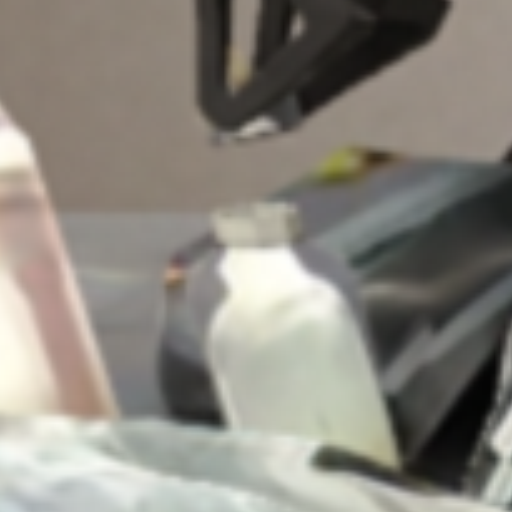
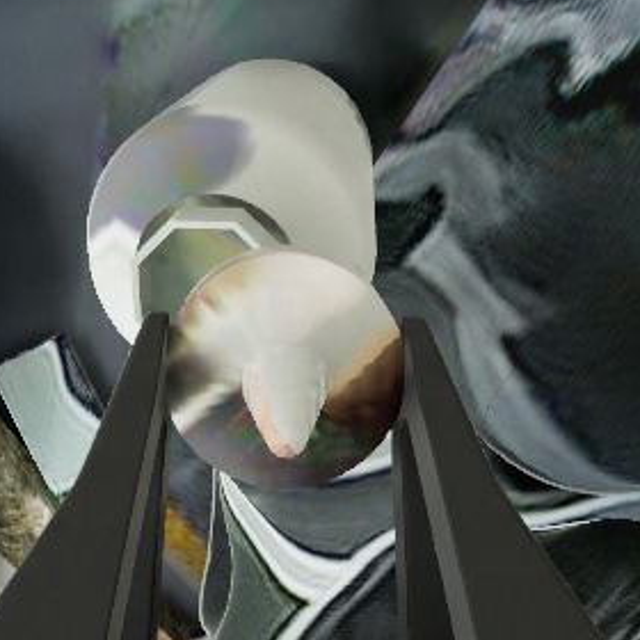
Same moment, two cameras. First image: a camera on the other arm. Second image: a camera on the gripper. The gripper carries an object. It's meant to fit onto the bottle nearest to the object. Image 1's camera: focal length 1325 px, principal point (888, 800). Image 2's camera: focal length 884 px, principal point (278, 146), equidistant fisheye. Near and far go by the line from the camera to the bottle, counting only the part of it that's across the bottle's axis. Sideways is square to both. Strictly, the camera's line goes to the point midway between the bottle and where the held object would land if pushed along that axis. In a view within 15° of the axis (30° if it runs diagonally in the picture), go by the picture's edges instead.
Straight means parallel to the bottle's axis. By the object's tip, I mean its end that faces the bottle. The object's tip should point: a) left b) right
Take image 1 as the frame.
a
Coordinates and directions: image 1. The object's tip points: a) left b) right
b
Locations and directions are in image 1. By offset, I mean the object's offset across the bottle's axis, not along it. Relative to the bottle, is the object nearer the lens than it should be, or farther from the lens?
Farther
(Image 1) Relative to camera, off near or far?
Far
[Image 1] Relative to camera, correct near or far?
Near
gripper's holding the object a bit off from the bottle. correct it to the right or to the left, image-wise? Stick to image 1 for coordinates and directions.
to the left
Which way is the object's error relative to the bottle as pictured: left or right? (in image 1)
Right
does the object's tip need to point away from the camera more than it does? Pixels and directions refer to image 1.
yes
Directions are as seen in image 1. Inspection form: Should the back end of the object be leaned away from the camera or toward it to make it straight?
The back end should be leaned 9.2° toward the camera.
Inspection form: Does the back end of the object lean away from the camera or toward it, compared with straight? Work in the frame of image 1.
The back end leans 9.2° away from the camera.
